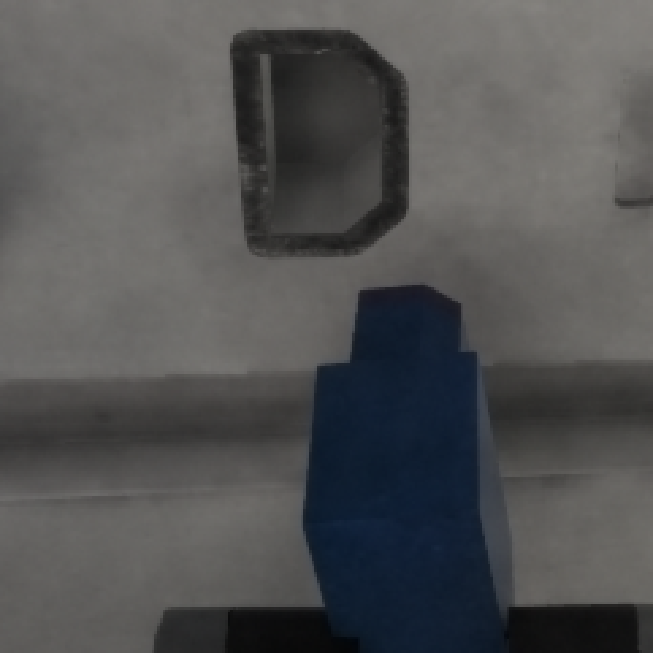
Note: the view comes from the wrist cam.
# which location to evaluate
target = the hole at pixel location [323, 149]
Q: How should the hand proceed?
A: Swing the held item's rear end 5 degrees right, pivoting on its leading end. Move the held item 8 mm left and 13 mm toward the camera. Then push it straight in.
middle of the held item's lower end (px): x=424, y=365
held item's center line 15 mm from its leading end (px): x=415, y=495
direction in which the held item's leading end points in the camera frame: [-0.04, -0.59, 0.81]
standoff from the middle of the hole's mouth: 13 mm
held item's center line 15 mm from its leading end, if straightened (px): x=432, y=493
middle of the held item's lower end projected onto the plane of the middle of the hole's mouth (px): x=419, y=269
